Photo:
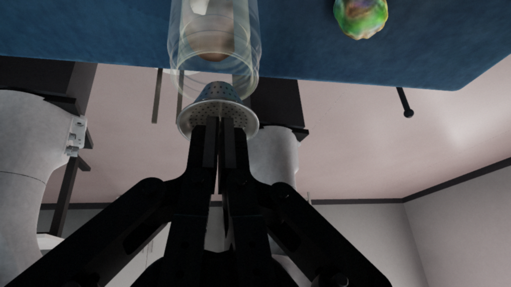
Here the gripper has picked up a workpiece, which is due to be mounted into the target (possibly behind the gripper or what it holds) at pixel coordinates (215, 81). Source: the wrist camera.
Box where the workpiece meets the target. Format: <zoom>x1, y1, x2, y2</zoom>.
<zoom>130, 40, 270, 180</zoom>
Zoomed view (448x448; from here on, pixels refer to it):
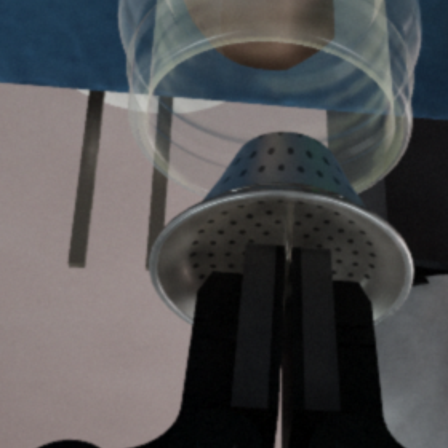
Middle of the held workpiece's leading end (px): [286, 169]
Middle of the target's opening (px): [273, 134]
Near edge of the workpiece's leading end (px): [286, 129]
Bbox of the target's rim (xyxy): [145, 43, 395, 204]
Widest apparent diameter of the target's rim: 251 px
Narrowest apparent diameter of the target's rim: 161 px
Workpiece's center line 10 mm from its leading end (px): [285, 207]
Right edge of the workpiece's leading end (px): [340, 171]
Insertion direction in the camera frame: [-0.06, -0.90, 0.44]
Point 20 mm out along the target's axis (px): [273, 218]
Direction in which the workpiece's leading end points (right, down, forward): [-0.06, -0.84, 0.54]
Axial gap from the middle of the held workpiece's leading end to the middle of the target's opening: 0.8 cm
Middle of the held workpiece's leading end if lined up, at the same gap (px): [273, 167]
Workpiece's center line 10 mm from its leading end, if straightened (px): [286, 211]
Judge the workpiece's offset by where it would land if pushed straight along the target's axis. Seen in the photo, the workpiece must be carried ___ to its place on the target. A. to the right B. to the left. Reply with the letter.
B
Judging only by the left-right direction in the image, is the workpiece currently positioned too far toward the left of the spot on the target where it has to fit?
No
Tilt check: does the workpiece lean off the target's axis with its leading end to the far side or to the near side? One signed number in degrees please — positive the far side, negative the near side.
7
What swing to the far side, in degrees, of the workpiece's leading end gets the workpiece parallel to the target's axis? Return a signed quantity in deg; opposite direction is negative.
-7
